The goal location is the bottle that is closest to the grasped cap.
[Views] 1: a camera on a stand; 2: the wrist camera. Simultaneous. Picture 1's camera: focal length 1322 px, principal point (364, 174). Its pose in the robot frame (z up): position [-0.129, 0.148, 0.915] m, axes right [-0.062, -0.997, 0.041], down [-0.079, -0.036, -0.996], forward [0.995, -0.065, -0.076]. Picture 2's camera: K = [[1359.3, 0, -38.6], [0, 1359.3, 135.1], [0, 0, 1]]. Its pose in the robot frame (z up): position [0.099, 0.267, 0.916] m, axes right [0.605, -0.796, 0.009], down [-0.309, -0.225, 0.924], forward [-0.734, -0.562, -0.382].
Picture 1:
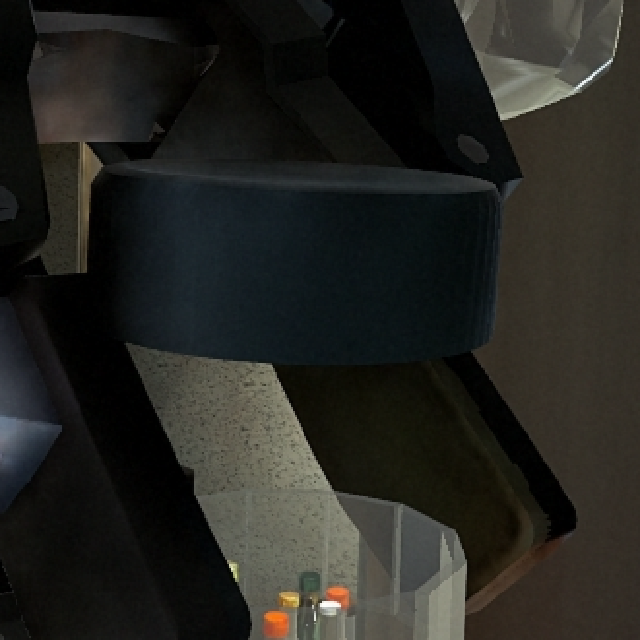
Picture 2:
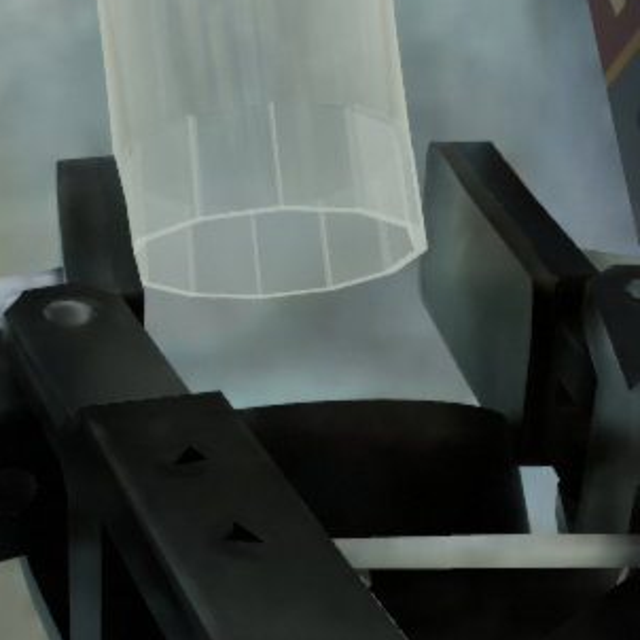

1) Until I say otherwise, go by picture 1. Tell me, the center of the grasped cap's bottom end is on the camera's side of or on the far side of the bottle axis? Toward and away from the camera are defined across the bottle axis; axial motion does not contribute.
Far side

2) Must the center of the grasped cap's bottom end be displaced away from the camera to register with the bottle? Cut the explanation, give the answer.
No

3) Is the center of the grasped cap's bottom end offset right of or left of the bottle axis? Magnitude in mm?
1 mm left
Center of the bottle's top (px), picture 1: (288, 542)
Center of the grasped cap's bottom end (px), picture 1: (290, 323)
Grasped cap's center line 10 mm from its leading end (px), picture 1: (295, 225)
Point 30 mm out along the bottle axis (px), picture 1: (299, 243)
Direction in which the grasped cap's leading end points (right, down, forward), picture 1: [-0.05, 1.00, 0.07]
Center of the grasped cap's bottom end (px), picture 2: (311, 436)
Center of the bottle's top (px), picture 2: (269, 257)
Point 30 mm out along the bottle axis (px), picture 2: (295, 522)
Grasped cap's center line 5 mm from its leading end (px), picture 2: (316, 483)
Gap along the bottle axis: 21 mm
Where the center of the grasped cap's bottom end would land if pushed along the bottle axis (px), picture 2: (291, 248)
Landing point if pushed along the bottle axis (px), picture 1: (283, 529)
